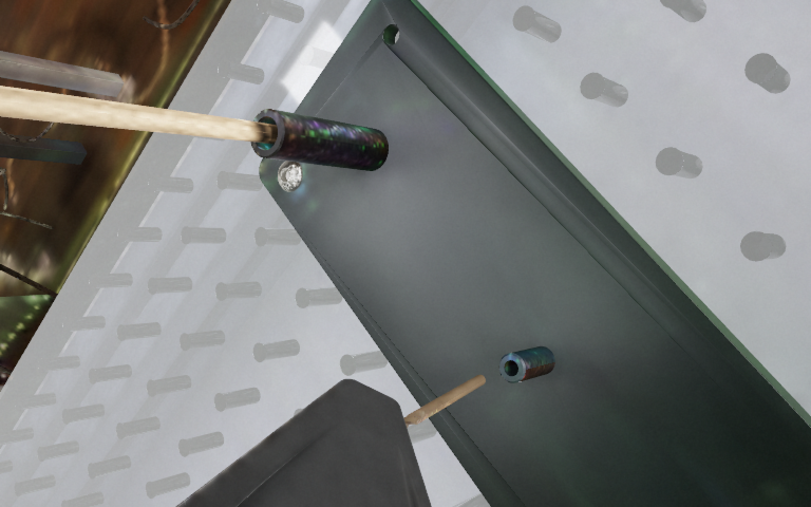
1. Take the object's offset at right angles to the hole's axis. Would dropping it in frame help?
No
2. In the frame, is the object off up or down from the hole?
down
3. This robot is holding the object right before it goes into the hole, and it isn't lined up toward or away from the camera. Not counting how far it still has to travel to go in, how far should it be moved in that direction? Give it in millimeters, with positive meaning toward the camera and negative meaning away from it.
+5.0 mm
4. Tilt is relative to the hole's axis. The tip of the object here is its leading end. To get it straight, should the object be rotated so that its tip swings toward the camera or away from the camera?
Toward the camera
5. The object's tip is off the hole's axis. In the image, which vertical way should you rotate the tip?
Down
